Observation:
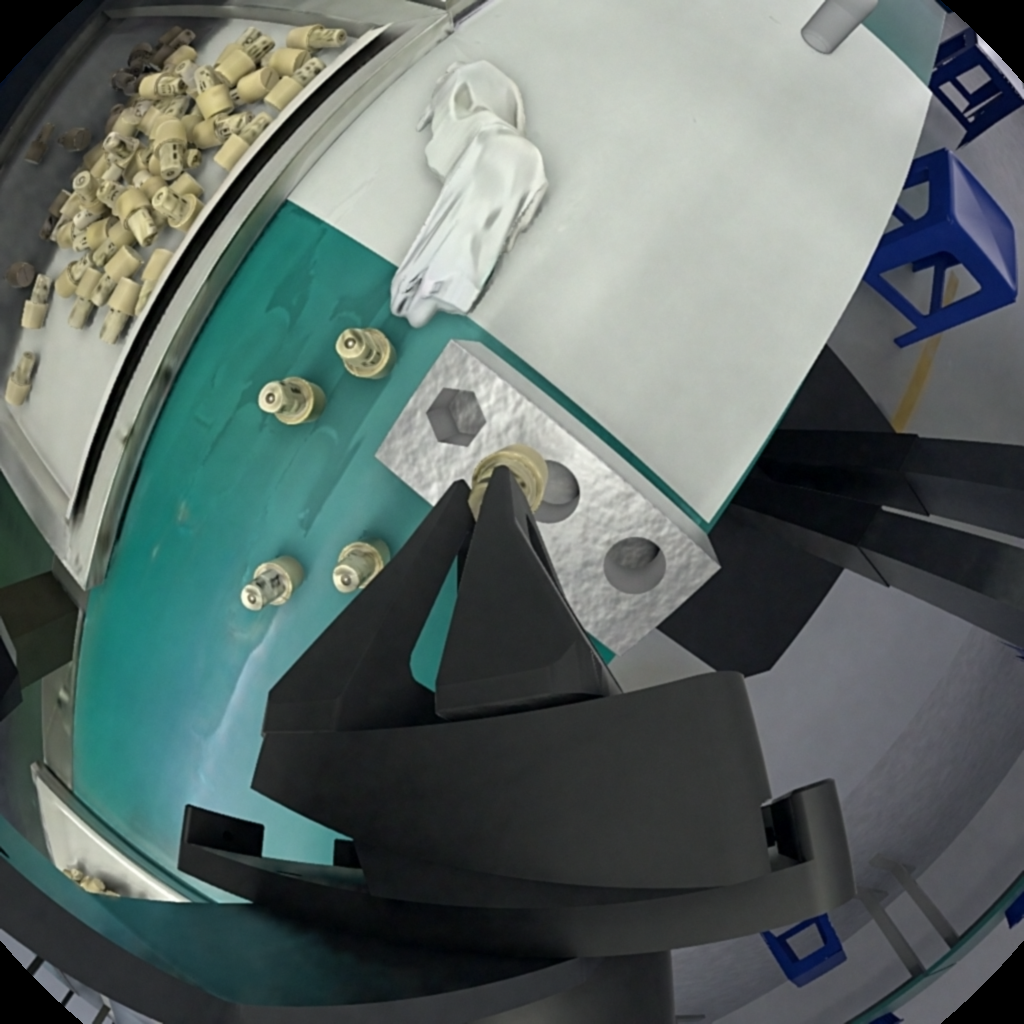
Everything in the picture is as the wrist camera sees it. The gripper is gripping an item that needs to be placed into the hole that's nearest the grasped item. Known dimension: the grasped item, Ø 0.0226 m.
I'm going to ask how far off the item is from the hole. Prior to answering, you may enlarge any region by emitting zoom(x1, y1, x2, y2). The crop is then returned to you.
zoom(400, 390, 610, 600)
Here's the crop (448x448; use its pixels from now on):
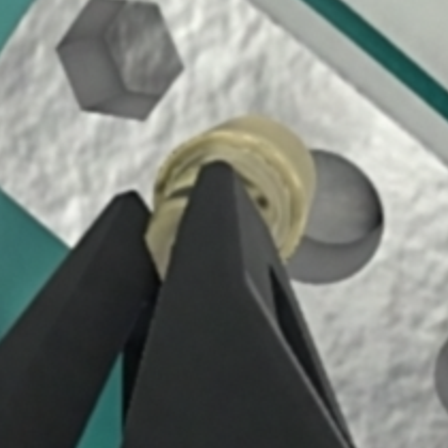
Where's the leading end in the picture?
(255, 175)
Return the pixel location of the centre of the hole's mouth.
(313, 218)
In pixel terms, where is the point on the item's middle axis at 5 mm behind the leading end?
(248, 183)
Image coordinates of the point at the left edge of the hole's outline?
(243, 213)
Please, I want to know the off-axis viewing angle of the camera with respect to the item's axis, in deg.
19
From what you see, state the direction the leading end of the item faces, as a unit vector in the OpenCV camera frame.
[0.22, -0.33, 0.92]
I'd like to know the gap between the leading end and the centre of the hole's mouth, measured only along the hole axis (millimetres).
10
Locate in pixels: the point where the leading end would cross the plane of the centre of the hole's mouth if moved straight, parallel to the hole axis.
(267, 161)
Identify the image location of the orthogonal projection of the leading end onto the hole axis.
(303, 235)
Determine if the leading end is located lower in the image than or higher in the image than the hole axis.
Higher
